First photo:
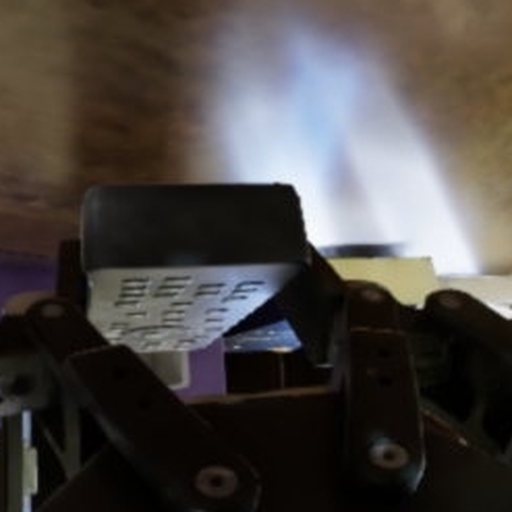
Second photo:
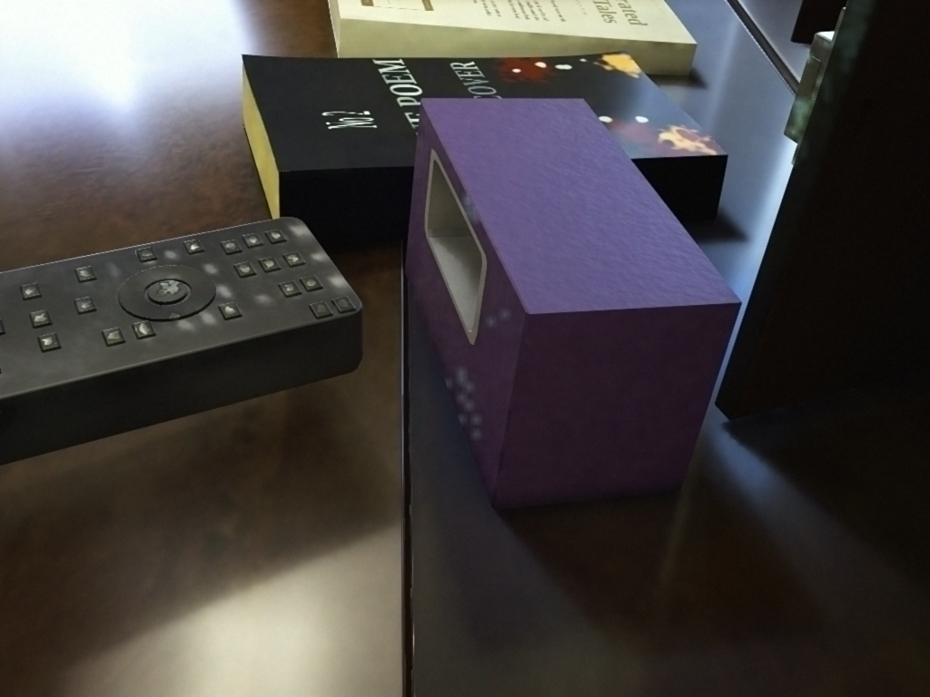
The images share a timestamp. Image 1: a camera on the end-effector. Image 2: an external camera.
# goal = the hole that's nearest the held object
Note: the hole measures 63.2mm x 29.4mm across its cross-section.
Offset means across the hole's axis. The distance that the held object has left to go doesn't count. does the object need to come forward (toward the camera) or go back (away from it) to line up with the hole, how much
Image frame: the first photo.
back, 3 mm
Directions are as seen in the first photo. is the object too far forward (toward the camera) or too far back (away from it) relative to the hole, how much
too far forward, 3 mm
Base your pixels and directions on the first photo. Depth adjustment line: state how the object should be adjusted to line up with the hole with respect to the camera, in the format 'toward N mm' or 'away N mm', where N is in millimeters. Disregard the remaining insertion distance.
away 3 mm
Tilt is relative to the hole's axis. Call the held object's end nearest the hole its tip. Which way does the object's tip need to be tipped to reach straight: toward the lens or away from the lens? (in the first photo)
Toward the lens, by 11.7°.
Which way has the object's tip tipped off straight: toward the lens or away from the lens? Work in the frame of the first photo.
Away from the lens, by 11.7°.
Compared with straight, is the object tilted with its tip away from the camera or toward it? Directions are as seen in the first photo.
It's tilted with its tip away from the camera.
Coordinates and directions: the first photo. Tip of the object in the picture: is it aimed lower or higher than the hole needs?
lower
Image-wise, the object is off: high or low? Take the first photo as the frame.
High
